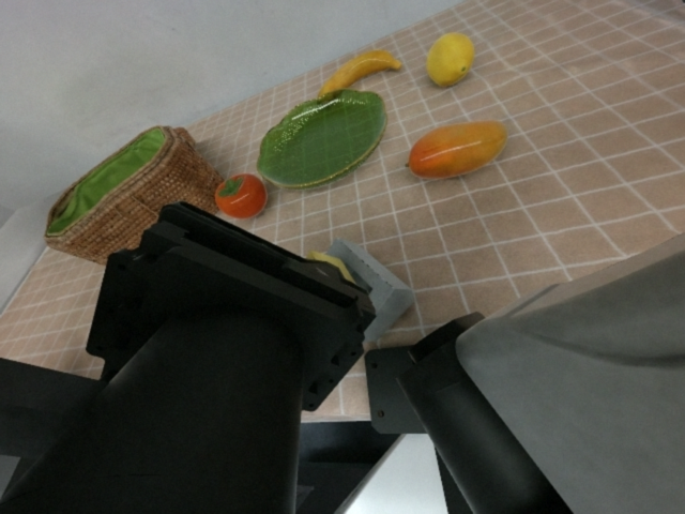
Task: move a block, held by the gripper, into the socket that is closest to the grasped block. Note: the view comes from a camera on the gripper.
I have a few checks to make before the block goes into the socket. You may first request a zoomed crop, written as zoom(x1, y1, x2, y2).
zoom(270, 230, 400, 360)
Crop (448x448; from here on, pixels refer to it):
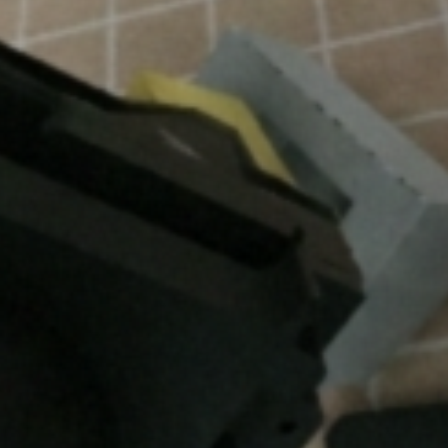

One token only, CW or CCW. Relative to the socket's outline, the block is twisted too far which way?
CW

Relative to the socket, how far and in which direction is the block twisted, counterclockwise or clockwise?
It's twisted 3° clockwise.

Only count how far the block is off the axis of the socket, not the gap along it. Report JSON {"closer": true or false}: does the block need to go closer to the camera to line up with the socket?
{"closer": true}

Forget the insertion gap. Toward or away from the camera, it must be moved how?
Toward the camera

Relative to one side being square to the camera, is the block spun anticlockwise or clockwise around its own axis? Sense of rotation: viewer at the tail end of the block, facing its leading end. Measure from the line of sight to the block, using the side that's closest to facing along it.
Clockwise

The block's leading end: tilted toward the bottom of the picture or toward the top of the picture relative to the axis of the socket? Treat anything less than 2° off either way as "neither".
Down

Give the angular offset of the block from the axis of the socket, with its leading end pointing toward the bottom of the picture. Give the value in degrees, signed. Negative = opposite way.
10

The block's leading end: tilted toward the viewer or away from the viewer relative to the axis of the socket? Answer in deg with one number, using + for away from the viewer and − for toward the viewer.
-11

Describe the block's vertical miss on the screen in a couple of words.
Too far up

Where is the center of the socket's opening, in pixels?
[268, 211]

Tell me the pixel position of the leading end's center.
[231, 189]

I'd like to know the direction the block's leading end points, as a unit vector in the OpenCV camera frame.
[0.74, 0.29, 0.61]

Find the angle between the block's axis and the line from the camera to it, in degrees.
51

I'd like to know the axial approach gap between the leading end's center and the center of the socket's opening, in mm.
13

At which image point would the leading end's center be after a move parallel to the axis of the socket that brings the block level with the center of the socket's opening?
[261, 191]

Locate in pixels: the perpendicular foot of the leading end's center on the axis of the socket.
[238, 211]
